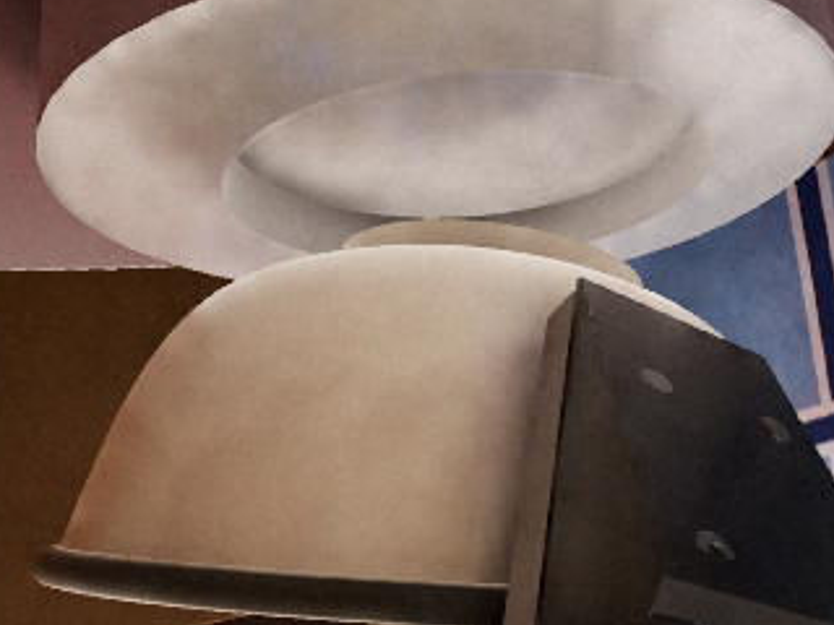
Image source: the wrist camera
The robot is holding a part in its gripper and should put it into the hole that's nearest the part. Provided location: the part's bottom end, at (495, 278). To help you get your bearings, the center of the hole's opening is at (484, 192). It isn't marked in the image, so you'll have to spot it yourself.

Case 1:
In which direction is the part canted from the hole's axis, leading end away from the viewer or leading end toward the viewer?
Away
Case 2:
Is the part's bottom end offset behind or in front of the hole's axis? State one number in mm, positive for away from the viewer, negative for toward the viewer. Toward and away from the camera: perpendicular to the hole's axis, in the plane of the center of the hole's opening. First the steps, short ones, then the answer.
Leading end at (495, 278), hole at (484, 192)
Gap along the axis ≈ 15.4 mm
Pushed straight in, it lands at (485, 196)
Its miss has a component of 3.7 px away from the viewer
Scale that way ≈ 2.11 px/mm
Offset = 3.7 / 2.11 = 1.8 mm
Answer: 1.8
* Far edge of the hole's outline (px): (493, 260)
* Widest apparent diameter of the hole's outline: 495 px
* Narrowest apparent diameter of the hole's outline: 192 px
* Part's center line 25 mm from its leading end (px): (477, 422)
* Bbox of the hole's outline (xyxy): [223, 69, 715, 264]
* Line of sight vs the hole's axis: 68 degrees
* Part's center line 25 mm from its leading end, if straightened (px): (513, 422)
